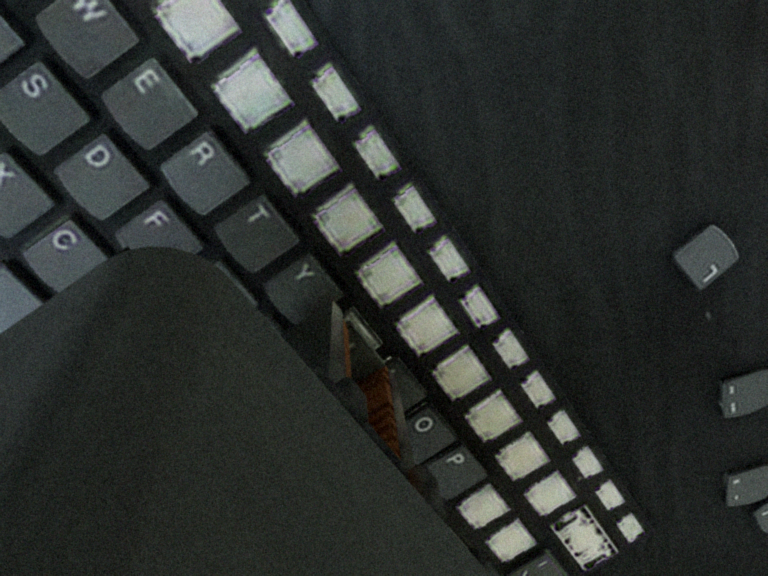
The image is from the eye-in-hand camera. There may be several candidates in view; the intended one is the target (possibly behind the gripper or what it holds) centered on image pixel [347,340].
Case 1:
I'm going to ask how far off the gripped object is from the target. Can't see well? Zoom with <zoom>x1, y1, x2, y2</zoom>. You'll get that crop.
<zoom>270, 260, 430, 420</zoom>
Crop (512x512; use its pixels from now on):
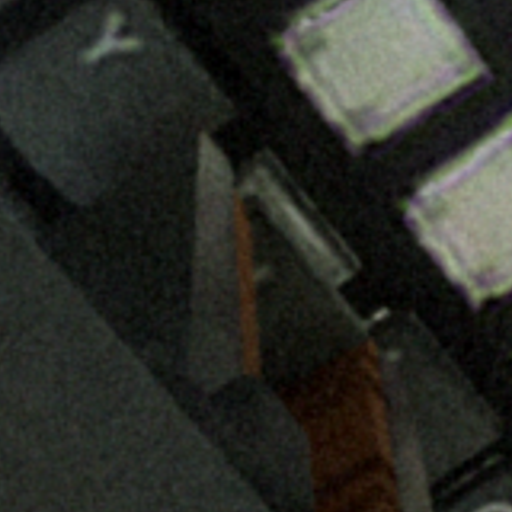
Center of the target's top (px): [248, 257]
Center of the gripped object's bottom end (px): [231, 314]
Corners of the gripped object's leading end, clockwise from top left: [88, 295], [256, 191], [371, 332], [207, 431]
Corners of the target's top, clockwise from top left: [132, 244], [269, 152], [362, 268], [229, 357]
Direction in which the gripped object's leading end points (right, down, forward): [-0.07, -0.46, 0.89]
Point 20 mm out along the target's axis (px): [288, 392]
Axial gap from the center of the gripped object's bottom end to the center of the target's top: 13.7 mm
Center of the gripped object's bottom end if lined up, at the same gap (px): [274, 346]
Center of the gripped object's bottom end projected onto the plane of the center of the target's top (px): [207, 225]
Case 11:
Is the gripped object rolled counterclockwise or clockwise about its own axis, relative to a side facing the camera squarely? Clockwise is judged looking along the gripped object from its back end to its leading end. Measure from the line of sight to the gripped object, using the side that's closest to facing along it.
Counterclockwise
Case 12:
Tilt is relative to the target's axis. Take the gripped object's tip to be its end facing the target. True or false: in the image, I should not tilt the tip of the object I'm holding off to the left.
False
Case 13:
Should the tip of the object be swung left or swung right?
It should be swung left.
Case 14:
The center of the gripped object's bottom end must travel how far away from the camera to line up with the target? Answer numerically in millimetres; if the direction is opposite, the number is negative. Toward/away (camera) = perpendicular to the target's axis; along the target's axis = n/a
+3.9
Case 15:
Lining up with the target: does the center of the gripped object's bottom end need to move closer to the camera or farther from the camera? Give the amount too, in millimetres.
Farther, 3.9 mm
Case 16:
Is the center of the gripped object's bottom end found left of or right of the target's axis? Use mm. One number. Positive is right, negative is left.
-2.5
